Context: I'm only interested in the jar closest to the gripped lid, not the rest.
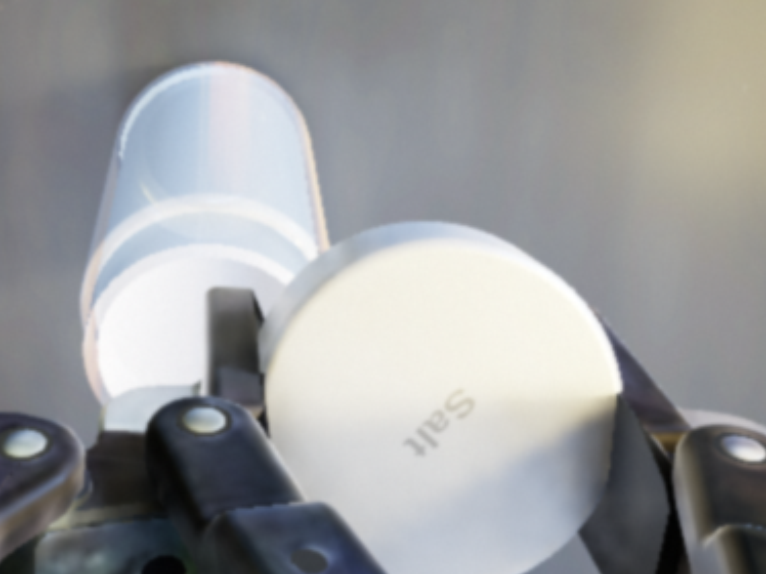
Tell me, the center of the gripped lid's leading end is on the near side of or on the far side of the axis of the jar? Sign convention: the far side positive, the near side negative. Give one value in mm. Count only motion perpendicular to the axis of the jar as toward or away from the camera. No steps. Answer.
-9
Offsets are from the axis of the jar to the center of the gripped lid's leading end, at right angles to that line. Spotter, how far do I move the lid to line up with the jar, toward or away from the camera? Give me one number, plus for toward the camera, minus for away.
-9 mm
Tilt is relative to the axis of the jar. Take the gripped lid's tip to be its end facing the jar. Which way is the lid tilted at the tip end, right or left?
Left
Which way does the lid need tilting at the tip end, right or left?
Right
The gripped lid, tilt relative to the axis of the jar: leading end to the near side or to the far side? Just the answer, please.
Far side
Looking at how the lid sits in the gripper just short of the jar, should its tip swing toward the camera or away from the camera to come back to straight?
Its tip should swing 15.5° toward the camera.
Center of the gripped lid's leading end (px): [417, 388]
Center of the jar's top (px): [208, 317]
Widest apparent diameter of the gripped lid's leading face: 343 px
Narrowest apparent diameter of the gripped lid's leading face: 326 px
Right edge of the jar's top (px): [335, 305]
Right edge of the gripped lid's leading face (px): [588, 368]
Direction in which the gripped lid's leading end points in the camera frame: [0.01, -0.14, 0.99]
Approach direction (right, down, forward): [0.04, -0.40, 0.91]
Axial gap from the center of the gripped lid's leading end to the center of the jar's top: 38 mm
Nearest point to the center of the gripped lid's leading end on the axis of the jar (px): [204, 462]
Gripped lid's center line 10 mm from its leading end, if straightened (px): [430, 434]
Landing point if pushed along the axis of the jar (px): [381, 252]
